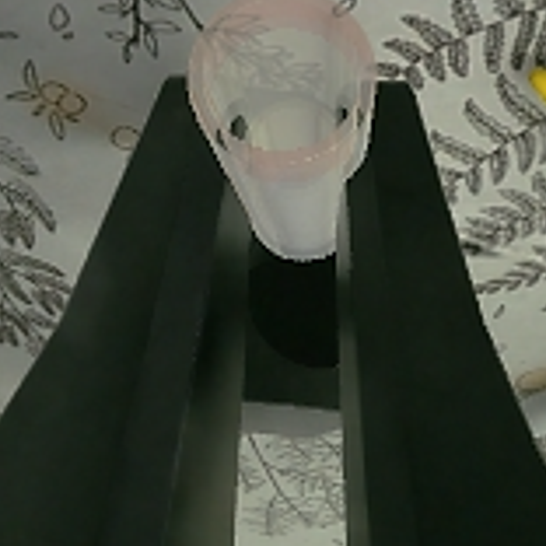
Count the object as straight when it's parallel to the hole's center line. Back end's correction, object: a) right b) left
a
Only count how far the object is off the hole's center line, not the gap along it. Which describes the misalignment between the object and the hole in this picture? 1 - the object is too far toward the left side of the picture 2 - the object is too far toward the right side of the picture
1
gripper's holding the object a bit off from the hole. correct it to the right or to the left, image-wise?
to the right
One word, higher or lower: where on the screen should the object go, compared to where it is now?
lower
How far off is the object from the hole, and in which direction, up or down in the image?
6.5 mm up
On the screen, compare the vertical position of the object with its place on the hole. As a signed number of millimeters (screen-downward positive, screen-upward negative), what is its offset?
-6.5 mm
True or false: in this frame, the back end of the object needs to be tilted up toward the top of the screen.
True
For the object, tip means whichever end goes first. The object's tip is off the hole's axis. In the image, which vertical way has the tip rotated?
Up
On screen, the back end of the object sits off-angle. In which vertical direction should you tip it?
Up
